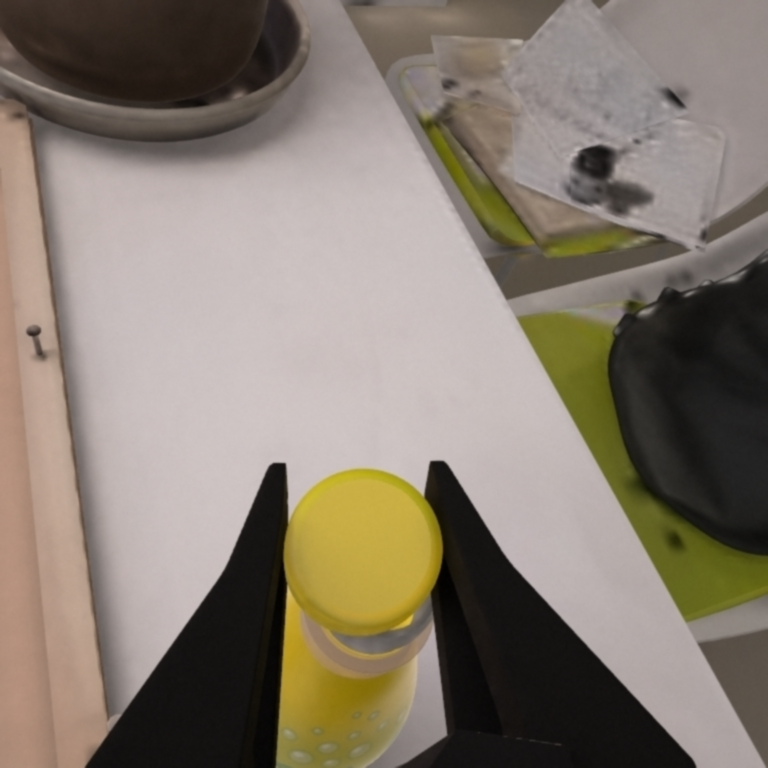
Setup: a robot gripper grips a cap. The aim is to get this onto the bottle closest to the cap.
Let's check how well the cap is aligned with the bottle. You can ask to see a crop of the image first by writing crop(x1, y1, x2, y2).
crop(150, 460, 440, 750)
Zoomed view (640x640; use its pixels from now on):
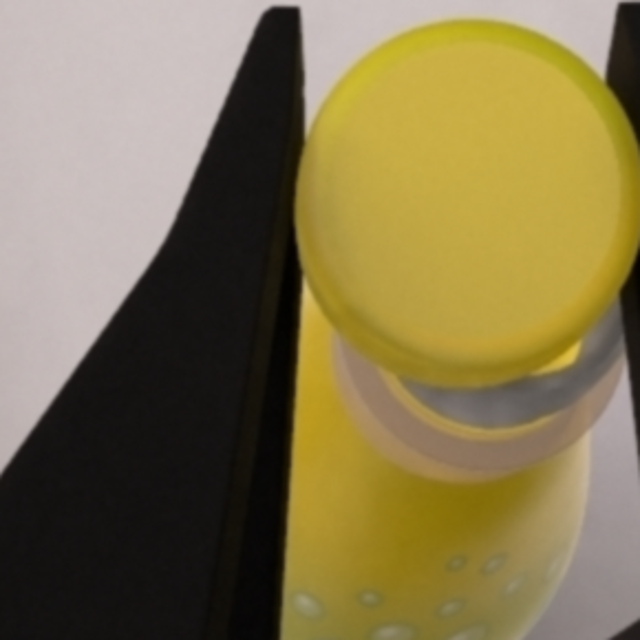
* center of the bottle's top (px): [518, 266]
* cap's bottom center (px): [462, 213]
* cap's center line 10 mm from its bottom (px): [468, 199]
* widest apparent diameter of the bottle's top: 257 px
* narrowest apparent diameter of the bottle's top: 233 px
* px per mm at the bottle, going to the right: 9.6
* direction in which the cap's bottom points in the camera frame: [-0.09, 0.35, 0.93]
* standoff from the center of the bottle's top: 12 mm
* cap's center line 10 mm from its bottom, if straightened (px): [485, 173]
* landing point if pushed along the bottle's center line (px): [437, 256]
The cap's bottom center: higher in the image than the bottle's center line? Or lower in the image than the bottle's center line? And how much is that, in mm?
0 mm
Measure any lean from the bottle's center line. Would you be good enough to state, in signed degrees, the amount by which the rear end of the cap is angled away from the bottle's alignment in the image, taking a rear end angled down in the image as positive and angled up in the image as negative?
+14°
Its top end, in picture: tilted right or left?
left
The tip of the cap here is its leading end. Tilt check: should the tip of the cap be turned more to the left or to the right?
left
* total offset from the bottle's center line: 8 mm
